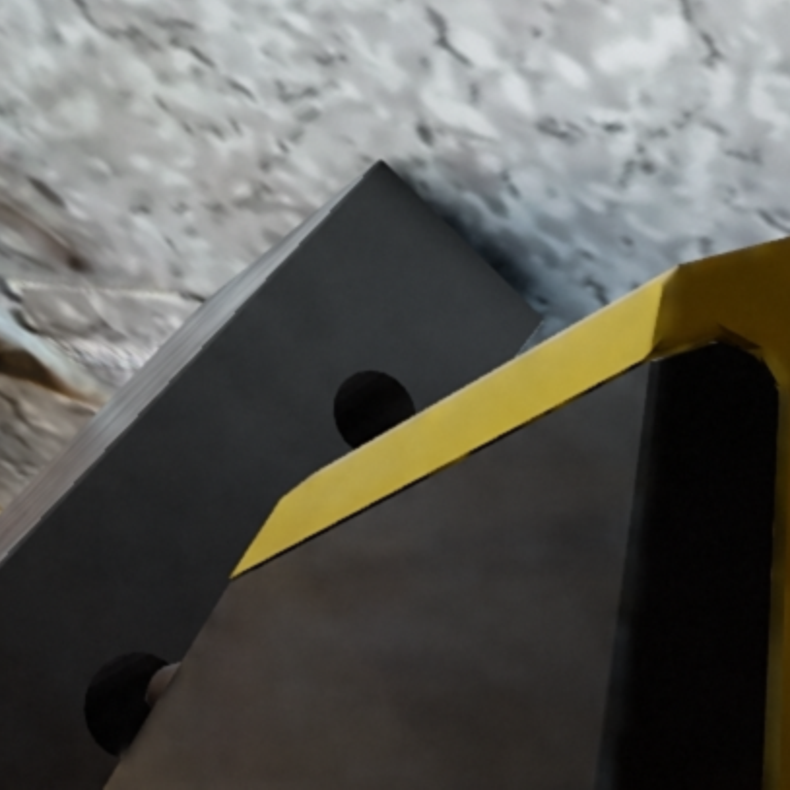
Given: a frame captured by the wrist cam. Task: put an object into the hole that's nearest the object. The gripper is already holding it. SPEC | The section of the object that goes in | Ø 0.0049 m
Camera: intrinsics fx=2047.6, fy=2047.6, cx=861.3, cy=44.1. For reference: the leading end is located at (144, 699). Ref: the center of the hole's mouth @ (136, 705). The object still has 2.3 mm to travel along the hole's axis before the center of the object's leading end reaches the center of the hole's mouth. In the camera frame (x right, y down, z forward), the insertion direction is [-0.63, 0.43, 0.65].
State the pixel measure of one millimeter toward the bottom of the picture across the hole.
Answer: 10.1
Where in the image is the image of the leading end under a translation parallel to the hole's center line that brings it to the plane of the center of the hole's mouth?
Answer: (135, 704)
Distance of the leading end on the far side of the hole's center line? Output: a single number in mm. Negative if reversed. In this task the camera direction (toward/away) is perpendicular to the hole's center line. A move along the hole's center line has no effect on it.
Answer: -0.1
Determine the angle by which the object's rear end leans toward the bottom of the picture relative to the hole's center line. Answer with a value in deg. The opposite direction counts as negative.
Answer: 5
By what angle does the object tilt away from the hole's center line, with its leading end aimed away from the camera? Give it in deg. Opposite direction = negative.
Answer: 3
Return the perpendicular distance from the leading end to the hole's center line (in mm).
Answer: 0.2 mm
